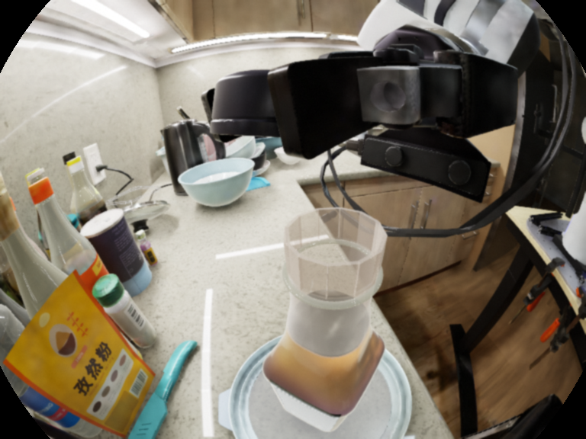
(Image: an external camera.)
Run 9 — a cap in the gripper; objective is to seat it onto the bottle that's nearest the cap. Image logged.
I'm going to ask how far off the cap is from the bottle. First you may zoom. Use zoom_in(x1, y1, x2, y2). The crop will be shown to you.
zoom_in(150, 20, 440, 310)
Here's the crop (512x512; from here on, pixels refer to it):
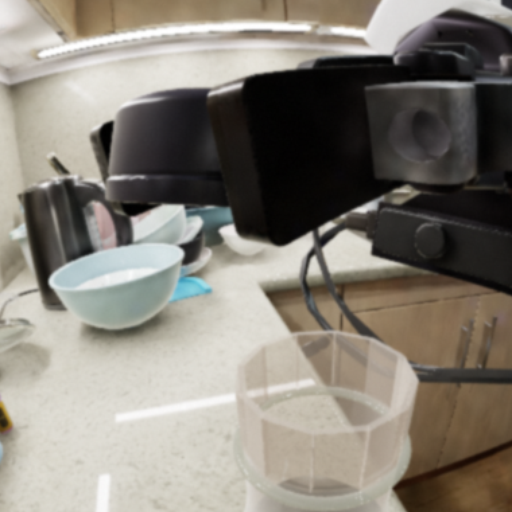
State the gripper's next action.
Tilt the cap's top 9 degrees left and 7 degrees closer to the camera, pivoting on its leading end. Move the cap 18.8 mm right and 10.7 mm closer to the camera. Then guide it straight on.
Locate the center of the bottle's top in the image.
x=326, y=372
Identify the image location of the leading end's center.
x=217, y=202
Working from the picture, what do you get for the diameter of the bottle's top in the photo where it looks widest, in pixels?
182
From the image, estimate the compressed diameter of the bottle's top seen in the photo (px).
104
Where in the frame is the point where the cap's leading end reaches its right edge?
x=328, y=214
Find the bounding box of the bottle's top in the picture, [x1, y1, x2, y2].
[235, 330, 417, 435]
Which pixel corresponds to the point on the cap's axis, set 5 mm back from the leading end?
x=219, y=176
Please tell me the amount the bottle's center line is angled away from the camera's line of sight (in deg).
57
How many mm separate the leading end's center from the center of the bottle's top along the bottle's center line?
31.3 mm
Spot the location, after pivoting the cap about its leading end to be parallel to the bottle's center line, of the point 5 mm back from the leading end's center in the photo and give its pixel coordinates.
x=215, y=176
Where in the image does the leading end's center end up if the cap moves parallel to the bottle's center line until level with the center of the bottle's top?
x=232, y=349
